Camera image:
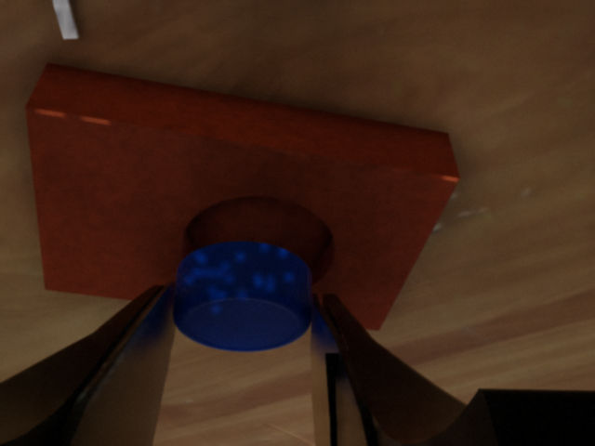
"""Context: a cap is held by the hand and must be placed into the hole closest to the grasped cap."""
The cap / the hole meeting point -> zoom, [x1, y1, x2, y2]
[90, 90, 390, 390]
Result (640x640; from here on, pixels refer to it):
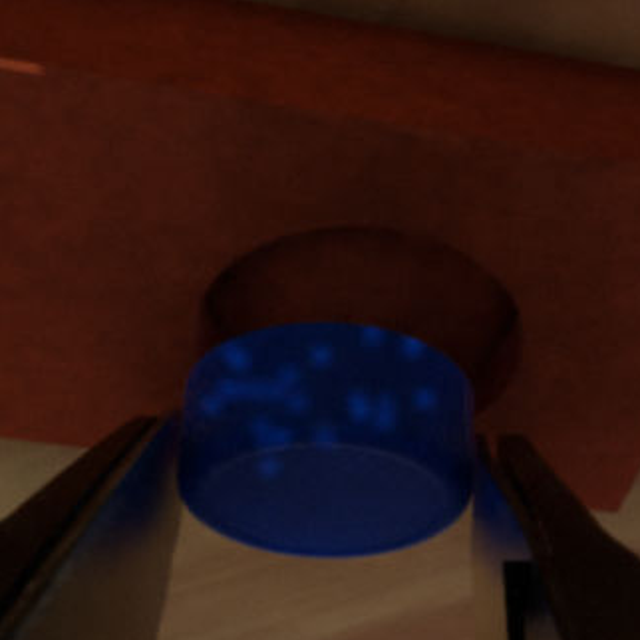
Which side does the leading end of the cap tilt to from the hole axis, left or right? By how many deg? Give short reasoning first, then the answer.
Leading end at (330, 400)
10 mm back along its center line: (326, 485)
If it were straight, that would be at (324, 477)
The difference has a component of 1.6 px right
At about 9.92 px/mm, that's 1.6 / 9.92 = 0.2 mm
Its rear end leans asin(0.2 / 10) = 1° that way, so its leading end points left
So: left, 1°
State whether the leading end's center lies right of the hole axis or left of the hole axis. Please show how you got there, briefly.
Leading end at (330, 400), hole at (360, 345)
Gap along the axis ≈ 8.3 mm
Pushed straight in, it lands at (334, 342)
Its miss has a component of 26.2 px left
Scale that way ≈ 9.1 px/mm
Offset = 26.2 / 9.1 = 2.9 mm
So: left
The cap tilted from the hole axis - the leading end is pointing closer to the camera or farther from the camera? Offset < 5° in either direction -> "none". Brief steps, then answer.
Leading end at (330, 400)
10 mm back along its center line: (326, 485)
If it were straight, that would be at (324, 477)
The difference has a component of 8.8 px farther from the camera
At about 5.83 px/mm, that's 8.8 / 5.83 = 1.5 mm
Its rear end leans asin(1.5 / 10) = 9° that way, so its leading end points closer to the camera
So: closer
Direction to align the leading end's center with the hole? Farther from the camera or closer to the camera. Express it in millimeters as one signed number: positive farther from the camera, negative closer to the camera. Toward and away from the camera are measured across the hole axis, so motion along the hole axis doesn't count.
0.2
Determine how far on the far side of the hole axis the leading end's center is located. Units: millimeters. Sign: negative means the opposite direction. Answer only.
-0.2
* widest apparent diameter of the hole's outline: 330 px
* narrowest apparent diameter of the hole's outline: 217 px
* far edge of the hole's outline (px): (353, 444)
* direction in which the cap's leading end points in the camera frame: [-0.01, -0.81, 0.58]
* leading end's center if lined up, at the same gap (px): (357, 403)
